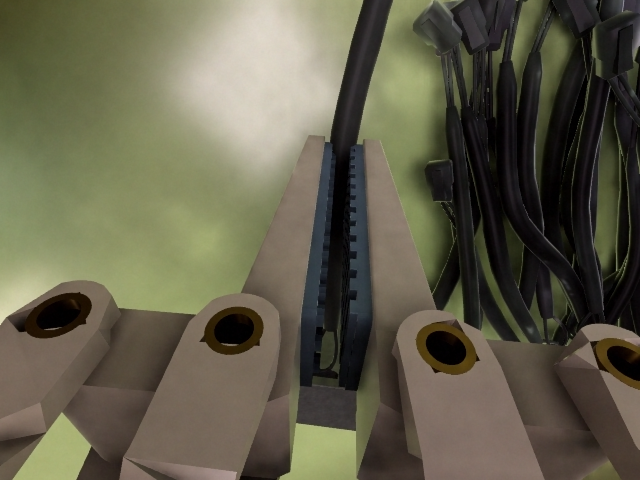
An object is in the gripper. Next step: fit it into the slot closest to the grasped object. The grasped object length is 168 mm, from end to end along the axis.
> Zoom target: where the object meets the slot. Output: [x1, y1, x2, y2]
[260, 300, 360, 400]
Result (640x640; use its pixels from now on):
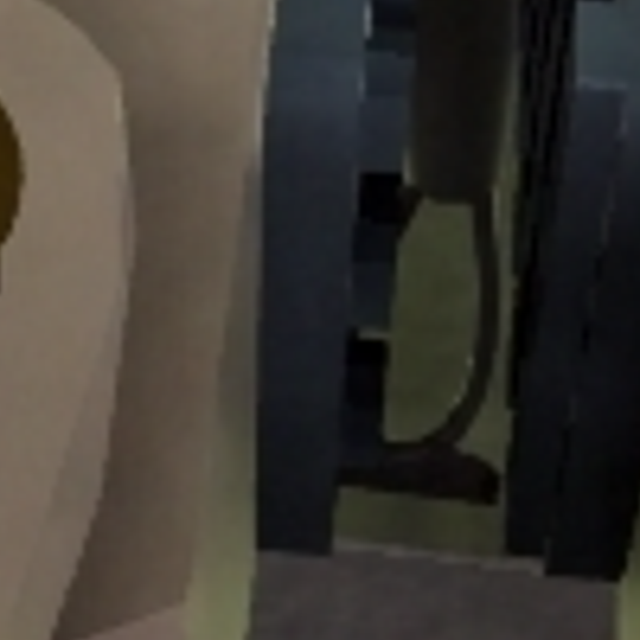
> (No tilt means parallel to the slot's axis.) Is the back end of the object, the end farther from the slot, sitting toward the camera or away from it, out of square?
Toward the camera
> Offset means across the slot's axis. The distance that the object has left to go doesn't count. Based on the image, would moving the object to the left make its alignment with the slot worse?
Yes
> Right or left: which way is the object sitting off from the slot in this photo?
left
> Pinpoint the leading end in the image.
[393, 460]
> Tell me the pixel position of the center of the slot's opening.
[406, 467]
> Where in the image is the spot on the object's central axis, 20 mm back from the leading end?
[430, 223]
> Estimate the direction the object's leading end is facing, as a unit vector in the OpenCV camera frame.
[-0.10, 0.84, 0.53]
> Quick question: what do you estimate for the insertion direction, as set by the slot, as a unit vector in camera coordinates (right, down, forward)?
[-0.11, 0.87, 0.48]
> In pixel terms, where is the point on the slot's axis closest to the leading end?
[407, 462]
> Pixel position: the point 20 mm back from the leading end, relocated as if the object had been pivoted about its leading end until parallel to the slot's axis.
[434, 208]
